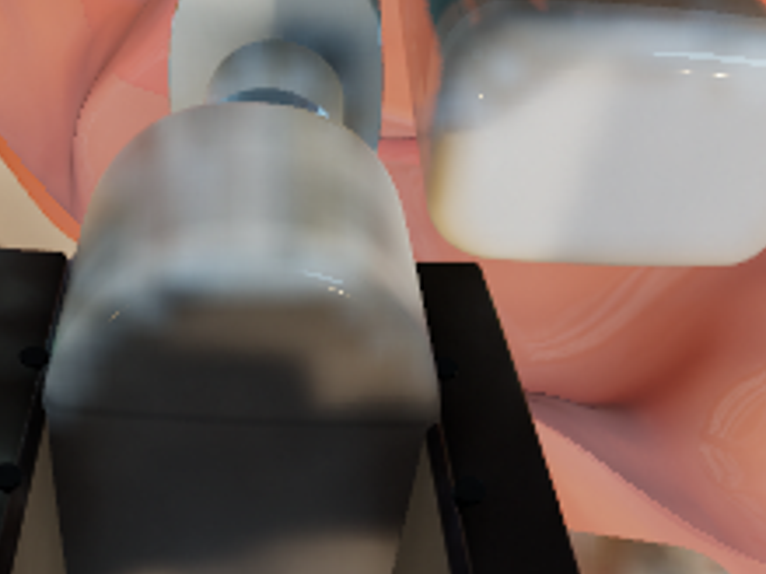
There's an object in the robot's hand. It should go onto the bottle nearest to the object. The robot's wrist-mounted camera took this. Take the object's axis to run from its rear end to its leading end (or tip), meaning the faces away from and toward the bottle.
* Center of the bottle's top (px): (266, 157)
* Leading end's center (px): (237, 340)
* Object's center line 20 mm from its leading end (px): (233, 519)
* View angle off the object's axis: 39.7°
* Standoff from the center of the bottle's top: 0.034 m
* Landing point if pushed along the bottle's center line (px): (267, 144)
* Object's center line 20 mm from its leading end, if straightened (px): (207, 522)

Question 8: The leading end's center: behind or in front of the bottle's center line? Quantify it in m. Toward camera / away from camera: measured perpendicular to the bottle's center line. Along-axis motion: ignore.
In front, 0.002 m

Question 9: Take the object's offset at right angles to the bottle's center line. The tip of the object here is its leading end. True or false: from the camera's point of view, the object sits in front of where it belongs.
True

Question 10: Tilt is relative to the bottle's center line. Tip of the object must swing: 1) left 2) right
2

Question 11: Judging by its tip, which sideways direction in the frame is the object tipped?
Left

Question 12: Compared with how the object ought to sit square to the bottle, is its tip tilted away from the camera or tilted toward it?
Away from the camera

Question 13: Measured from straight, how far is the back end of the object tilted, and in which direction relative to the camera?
2.0°, toward the camera
